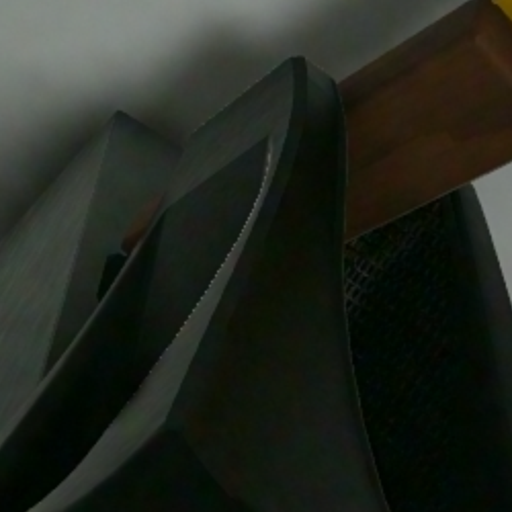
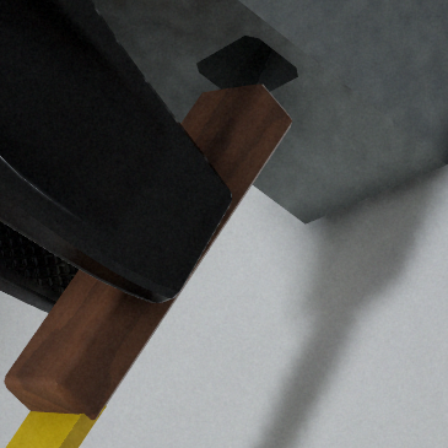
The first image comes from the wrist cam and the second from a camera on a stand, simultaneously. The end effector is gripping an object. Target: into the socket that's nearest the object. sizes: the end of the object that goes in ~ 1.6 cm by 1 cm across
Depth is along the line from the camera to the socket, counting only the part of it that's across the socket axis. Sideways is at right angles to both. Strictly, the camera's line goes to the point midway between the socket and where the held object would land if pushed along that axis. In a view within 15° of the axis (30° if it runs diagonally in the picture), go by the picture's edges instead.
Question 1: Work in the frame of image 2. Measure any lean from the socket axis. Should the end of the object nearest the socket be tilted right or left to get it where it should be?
left
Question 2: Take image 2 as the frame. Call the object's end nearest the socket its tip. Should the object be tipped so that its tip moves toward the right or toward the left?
Its tip should move toward the left.
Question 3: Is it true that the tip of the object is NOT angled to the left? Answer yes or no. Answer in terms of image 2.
yes
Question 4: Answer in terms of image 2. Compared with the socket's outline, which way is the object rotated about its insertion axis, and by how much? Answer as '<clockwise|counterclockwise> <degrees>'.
clockwise 10
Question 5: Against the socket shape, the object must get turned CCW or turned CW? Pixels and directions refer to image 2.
CCW
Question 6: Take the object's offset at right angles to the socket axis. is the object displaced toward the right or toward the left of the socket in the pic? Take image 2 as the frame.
toward the right
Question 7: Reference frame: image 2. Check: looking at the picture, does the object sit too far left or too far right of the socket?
Too far right
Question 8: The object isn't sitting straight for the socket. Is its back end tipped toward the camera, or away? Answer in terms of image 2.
Away
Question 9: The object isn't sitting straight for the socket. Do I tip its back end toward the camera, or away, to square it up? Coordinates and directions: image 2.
Toward
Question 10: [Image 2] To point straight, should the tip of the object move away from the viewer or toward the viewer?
away
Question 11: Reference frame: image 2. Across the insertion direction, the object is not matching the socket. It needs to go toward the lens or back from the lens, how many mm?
Back from the lens, 1.5 mm.
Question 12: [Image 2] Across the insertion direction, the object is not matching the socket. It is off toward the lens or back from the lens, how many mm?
Toward the lens, 1.5 mm.
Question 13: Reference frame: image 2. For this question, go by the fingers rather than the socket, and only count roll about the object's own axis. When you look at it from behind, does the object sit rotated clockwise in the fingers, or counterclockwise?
clockwise
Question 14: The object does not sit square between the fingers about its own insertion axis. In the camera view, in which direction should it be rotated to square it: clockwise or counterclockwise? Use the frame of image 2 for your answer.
Counterclockwise
